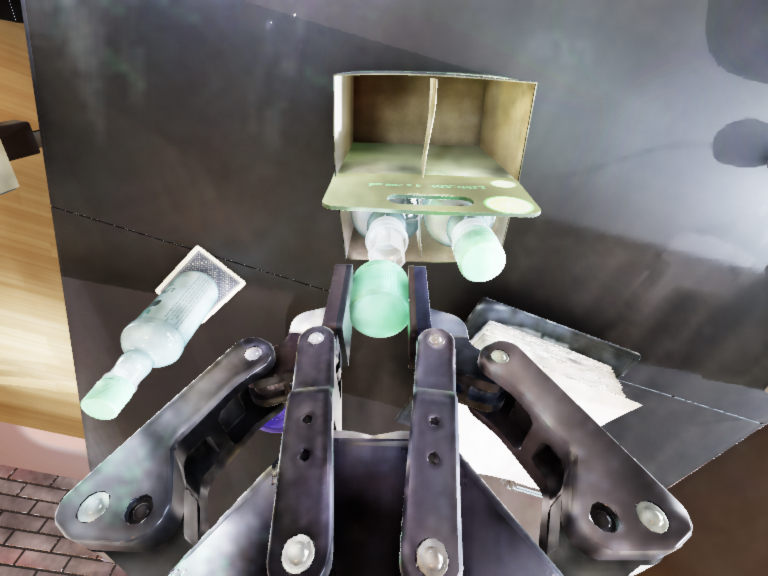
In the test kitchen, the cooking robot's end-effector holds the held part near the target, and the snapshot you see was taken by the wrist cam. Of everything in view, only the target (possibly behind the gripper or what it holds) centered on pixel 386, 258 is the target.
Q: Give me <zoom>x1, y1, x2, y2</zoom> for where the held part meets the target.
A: <zoom>300, 190, 460, 350</zoom>
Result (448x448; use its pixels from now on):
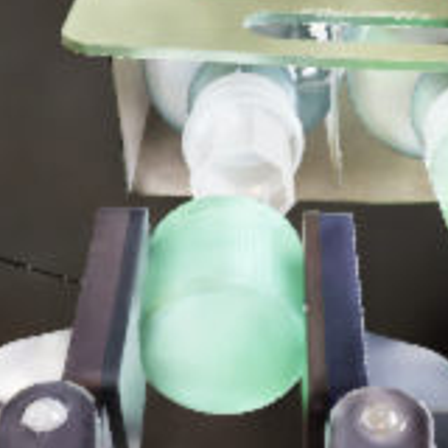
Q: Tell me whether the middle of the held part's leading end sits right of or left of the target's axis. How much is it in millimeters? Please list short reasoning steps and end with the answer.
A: Leading end at [225, 261], target at [242, 191]
Gap along the axis ≈ 35.2 mm
Pushed straight on, it lands at [228, 161]
Its miss has a component of 15.0 px left
Scale that way ≈ 5.25 px/mm
Offset = 15.0 / 5.25 = 2.9 mm
=> Left, 2.9 mm
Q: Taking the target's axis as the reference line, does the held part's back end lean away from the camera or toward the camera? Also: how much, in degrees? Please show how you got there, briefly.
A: Leading end at [225, 261]
20 mm back along its center line: [222, 341]
If it were straight, that would be at [222, 336]
The difference has a component of 4.5 px away from the camera
At about 5.64 px/mm, that's 4.5 / 5.64 = 0.8 mm
Its back end leans asin(0.8 / 20) = 2° that way, so its leading end points toward the camera
=> Away, 2 degrees
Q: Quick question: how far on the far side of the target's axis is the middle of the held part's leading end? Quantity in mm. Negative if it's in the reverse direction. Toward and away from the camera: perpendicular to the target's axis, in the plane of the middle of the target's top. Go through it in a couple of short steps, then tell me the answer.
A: Leading end at [225, 261], target at [242, 191]
Gap along the axis ≈ 35.2 mm
Pushed straight on, it lands at [228, 161]
Its miss has a component of 30.4 px toward the camera
Scale that way ≈ 4.68 px/mm
Offset = 30.4 / 4.68 = 6.5 mm
=> -6.5
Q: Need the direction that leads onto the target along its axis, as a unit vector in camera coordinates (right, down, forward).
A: [0.01, -0.55, 0.84]
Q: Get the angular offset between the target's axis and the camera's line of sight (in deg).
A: 28 degrees
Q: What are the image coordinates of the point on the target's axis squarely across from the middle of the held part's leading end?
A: [242, 295]
